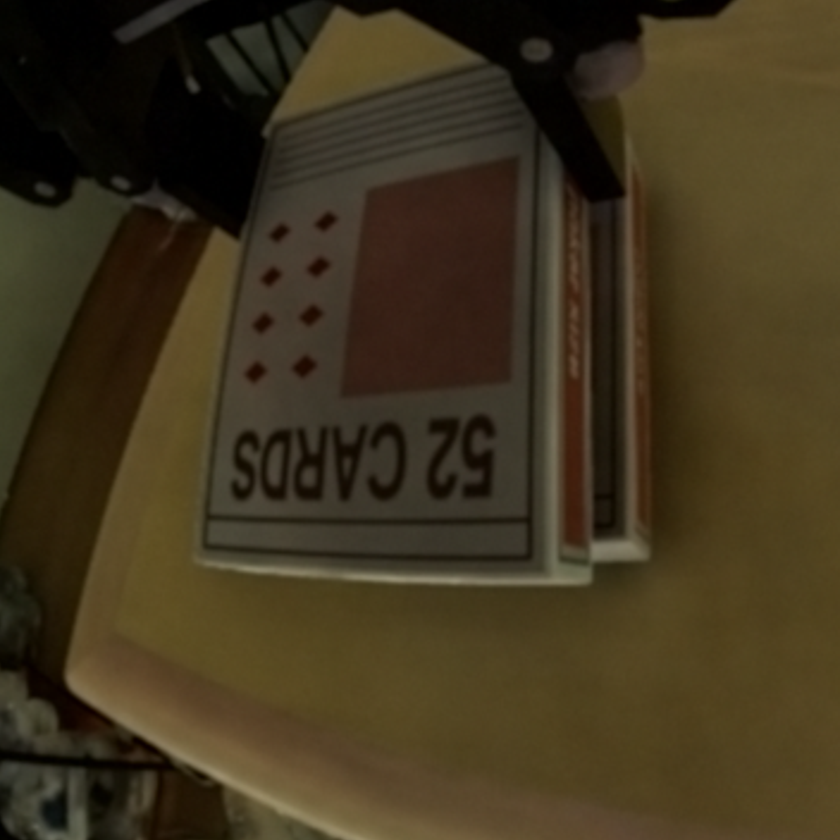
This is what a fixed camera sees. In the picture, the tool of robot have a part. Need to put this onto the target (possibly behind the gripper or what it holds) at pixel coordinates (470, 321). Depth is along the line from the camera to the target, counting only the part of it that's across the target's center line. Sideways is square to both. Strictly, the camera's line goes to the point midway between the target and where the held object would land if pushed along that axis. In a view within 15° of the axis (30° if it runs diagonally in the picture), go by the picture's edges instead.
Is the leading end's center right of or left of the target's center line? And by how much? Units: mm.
8.5 mm left
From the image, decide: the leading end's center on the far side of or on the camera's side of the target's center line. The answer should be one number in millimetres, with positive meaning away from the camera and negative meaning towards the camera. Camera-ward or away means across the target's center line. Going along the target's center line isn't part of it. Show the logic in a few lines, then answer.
Leading end at [418, 329], target at [470, 321]
Gap along the axis ≈ 12.8 mm
Pushed straight on, it lands at [447, 359]
Its miss has a component of 13.6 px towards the camera
Scale that way ≈ 4.02 px/mm
Offset = 13.6 / 4.02 = 3.4 mm
So: -3.4
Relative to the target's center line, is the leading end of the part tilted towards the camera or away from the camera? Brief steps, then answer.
Leading end at [418, 329]
10 mm back along its center line: [390, 309]
If it were straight, that would be at [392, 302]
The difference has a component of 2.7 px towards the camera
At about 4.27 px/mm, that's 2.7 / 4.27 = 0.6 mm
Its top leans asin(0.6 / 10) = 3° that way, so its leading end points away from the camera
So: Away
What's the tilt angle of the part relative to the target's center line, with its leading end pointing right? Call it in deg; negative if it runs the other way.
6
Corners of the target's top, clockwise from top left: [370, 177], [628, 128], [633, 543], [300, 543]
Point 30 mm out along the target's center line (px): [401, 236]
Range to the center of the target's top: 14.4 cm
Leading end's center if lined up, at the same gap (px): [443, 288]
